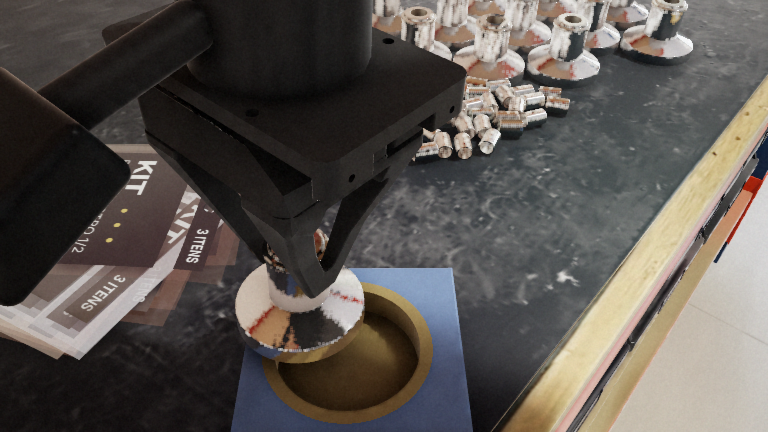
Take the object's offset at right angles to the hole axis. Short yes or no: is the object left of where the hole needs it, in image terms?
Yes
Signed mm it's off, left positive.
19.0 mm
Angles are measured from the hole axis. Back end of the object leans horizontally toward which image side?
Right
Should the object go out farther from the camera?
No
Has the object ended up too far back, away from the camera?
Yes
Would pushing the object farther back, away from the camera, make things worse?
Yes
